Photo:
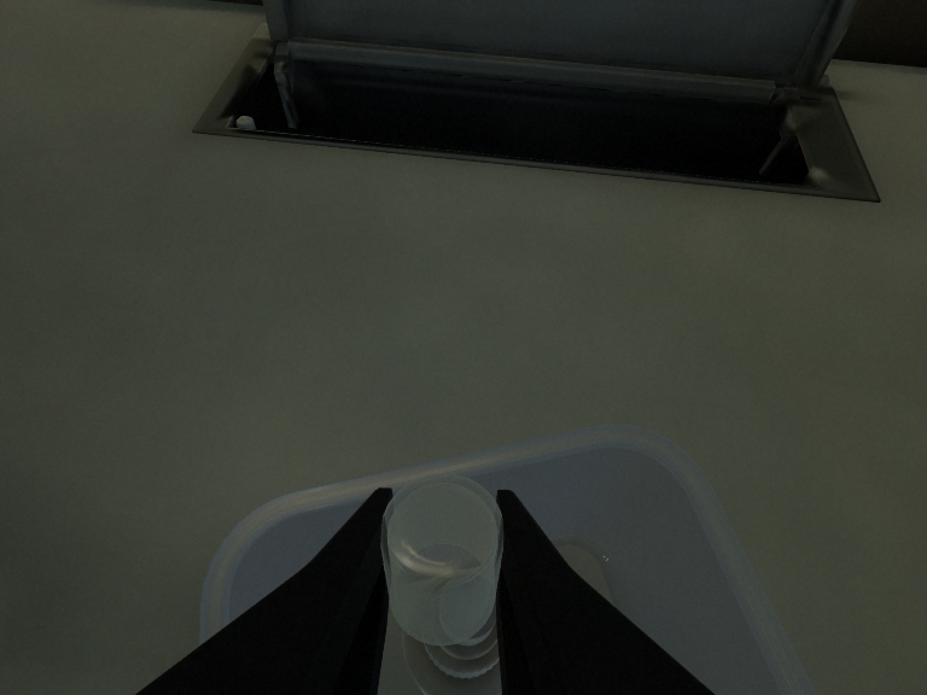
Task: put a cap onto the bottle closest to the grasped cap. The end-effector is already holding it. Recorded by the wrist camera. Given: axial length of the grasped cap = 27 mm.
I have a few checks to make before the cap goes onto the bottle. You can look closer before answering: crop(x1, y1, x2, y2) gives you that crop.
crop(370, 500, 550, 680)
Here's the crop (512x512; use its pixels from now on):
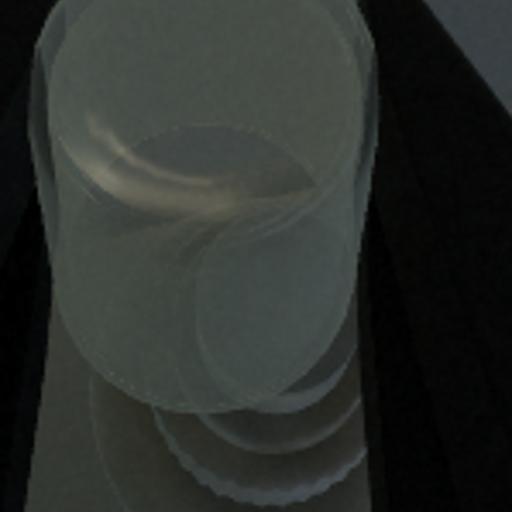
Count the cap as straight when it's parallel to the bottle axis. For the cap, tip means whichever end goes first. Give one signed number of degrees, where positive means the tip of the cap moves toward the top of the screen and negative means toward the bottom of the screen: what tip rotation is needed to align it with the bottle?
11.3
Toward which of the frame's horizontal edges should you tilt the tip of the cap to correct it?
Toward the top edge
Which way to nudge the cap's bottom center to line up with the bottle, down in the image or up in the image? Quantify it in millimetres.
Down, 0.2 mm
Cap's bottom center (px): (204, 255)
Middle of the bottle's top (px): (280, 295)
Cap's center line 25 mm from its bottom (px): (205, 85)
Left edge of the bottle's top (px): (193, 295)
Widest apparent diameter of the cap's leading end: 305 px
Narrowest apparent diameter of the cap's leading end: 298 px
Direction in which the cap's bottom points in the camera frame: [-0.03, 0.71, 0.70]
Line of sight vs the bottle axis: 10.1 degrees
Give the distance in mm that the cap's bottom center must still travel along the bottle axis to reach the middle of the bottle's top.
Hard to tell from nearly end-on: probably 4 to 19 mm. A look from the side would help.
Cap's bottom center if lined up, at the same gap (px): (287, 258)
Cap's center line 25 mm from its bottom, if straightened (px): (201, 166)
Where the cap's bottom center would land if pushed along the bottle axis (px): (205, 292)
